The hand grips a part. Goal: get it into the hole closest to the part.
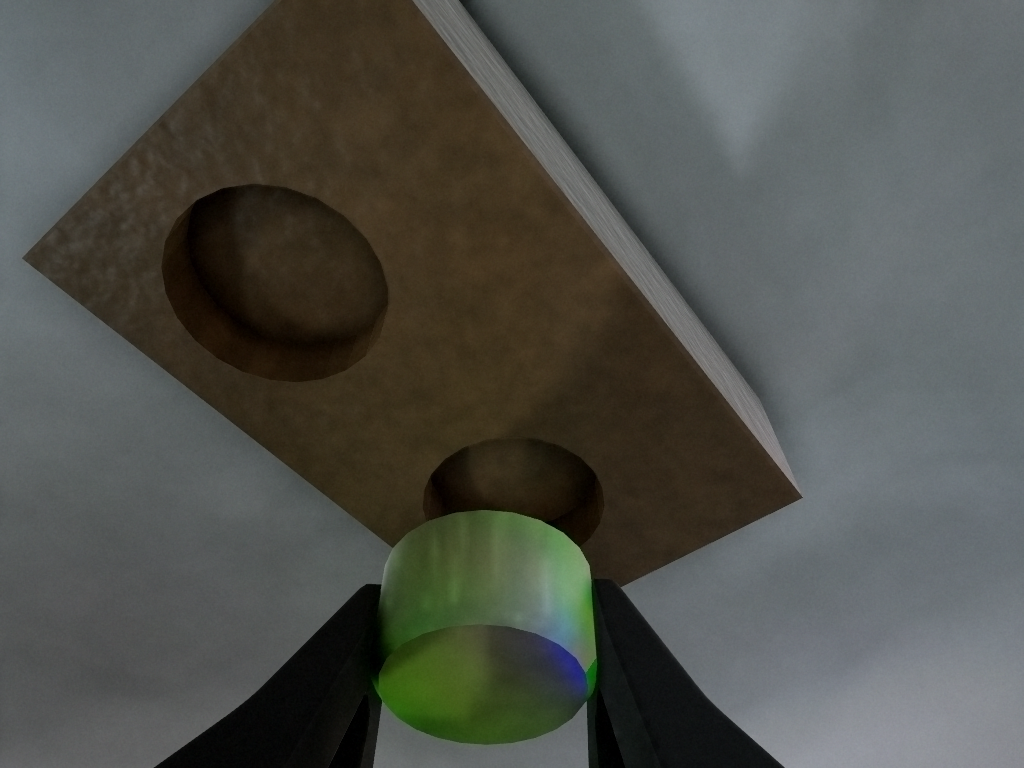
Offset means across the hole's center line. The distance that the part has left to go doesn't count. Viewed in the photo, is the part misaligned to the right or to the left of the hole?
Left
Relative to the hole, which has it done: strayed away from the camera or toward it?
toward
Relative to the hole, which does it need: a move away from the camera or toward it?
away
